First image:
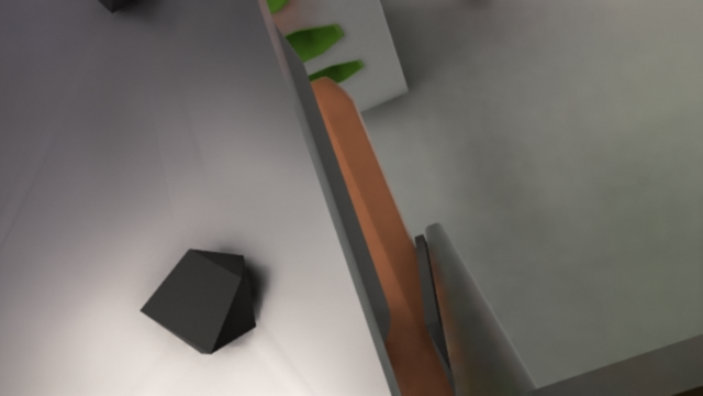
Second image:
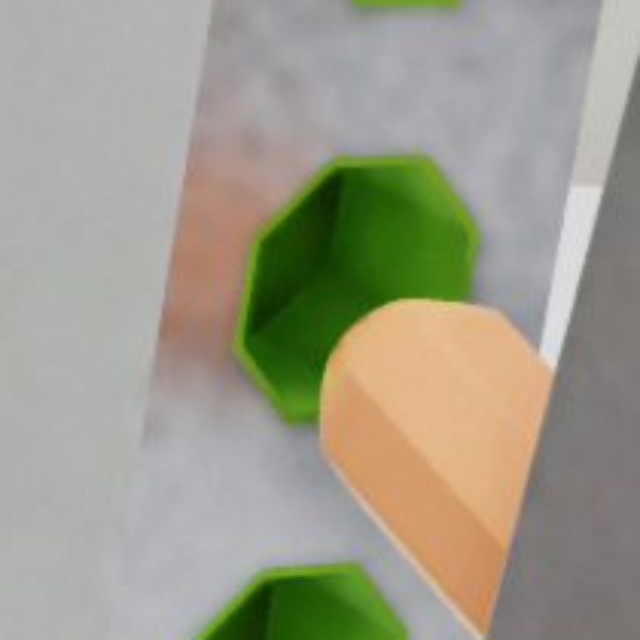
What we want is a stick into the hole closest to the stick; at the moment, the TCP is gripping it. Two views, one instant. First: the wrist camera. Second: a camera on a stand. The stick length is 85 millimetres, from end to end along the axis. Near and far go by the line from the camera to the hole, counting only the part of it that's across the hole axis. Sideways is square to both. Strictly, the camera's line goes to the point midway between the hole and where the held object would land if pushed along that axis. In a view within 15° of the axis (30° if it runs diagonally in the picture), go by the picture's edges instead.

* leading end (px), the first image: (301, 86)
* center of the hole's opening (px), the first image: (289, 52)
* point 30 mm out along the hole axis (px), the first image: (347, 197)
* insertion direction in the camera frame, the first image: [-0.37, -0.93, 0.02]
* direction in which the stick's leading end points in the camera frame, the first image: [-0.39, -0.89, -0.23]
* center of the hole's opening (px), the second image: (357, 289)
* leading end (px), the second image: (384, 358)
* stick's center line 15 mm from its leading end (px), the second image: (484, 469)
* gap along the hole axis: 6 mm
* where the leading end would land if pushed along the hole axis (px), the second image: (340, 331)
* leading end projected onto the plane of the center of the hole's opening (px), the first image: (289, 58)
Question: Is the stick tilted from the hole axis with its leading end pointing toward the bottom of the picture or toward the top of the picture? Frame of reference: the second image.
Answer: up
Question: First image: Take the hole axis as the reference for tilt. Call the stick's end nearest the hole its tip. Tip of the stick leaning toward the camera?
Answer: Yes
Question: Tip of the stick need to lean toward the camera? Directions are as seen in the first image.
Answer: No
